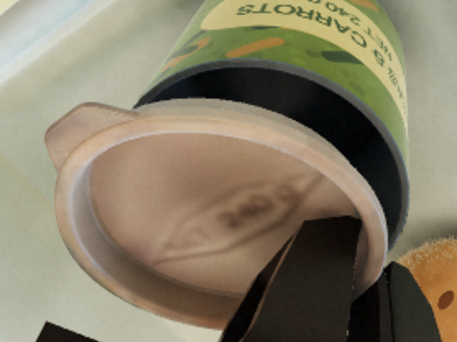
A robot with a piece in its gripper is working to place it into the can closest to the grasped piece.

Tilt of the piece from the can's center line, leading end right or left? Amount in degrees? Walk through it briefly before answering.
Leading end at (225, 211)
10 mm back along its center line: (218, 250)
If it were straight, that would be at (214, 244)
The difference has a component of 5.5 px right
At about 5.19 px/mm, that's 5.5 / 5.19 = 1.1 mm
Its back end leans asin(1.1 / 10) = 6° that way, so its leading end points left
=> 6° left

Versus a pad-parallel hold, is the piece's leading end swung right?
no

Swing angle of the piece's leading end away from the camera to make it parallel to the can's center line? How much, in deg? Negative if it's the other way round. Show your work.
Leading end at (225, 211)
10 mm back along its center line: (218, 250)
If it were straight, that would be at (214, 244)
The difference has a component of 4.8 px away from the camera
At about 3.65 px/mm, that's 4.8 / 3.65 = 1.3 mm
Its back end leans asin(1.3 / 10) = 7° that way, so its leading end points toward the camera
=> 7

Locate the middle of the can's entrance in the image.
(257, 197)

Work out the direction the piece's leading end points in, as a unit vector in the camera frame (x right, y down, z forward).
[0.10, -0.75, 0.66]

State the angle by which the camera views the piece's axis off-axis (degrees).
50

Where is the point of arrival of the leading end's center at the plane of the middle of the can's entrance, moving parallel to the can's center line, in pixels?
(232, 191)
